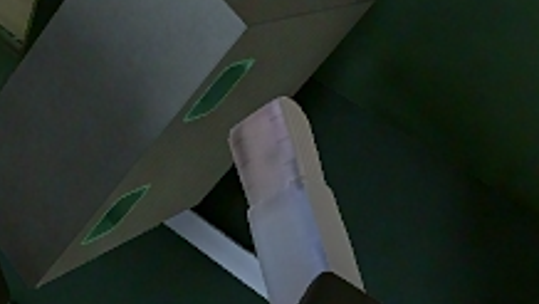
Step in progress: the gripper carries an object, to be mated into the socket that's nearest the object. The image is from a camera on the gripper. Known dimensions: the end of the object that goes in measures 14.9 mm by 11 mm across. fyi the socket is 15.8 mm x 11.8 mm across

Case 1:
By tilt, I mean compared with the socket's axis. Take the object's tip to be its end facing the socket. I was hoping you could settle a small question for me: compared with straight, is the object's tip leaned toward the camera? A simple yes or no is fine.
No
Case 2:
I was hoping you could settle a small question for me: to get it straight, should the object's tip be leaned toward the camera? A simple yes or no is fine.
Yes
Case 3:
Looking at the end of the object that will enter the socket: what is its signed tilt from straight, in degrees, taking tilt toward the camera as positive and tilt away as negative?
-23°
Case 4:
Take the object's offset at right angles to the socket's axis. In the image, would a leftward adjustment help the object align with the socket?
Yes
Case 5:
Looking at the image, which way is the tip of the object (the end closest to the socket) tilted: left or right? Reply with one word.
right
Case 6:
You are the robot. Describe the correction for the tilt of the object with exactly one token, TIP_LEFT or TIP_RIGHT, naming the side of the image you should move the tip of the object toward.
TIP_LEFT
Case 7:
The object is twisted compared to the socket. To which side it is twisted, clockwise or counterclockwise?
Clockwise
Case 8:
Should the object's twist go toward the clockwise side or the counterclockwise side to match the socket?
counterclockwise
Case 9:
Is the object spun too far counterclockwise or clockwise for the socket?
Clockwise
